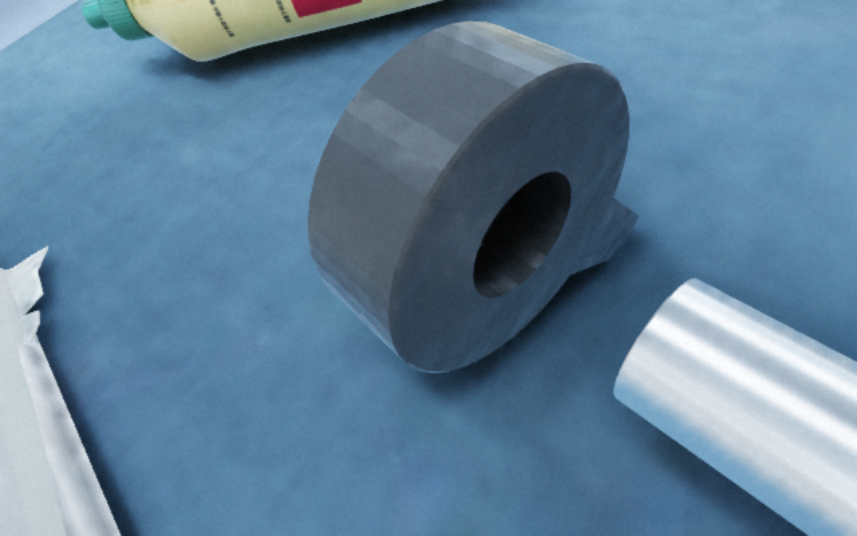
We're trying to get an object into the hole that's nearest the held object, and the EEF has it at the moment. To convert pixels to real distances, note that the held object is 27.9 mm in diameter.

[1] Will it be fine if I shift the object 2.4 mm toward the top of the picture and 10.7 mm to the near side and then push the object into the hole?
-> No. Tilt the object's tail end 2 degrees toward the bottom of the picture, pivoting on its leading end. Then make that move, and push it straight in.
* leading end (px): [655, 339]
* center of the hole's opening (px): [524, 237]
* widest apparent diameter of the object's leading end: 144 px
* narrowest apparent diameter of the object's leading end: 30 px
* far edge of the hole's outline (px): [547, 254]
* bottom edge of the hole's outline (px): [484, 296]
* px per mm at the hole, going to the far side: 2.1
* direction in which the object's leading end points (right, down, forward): [-0.67, -0.48, 0.56]
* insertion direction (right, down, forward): [-0.66, -0.52, 0.54]
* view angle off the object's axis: 79 degrees
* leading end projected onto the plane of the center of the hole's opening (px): [535, 258]
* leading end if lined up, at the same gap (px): [654, 322]
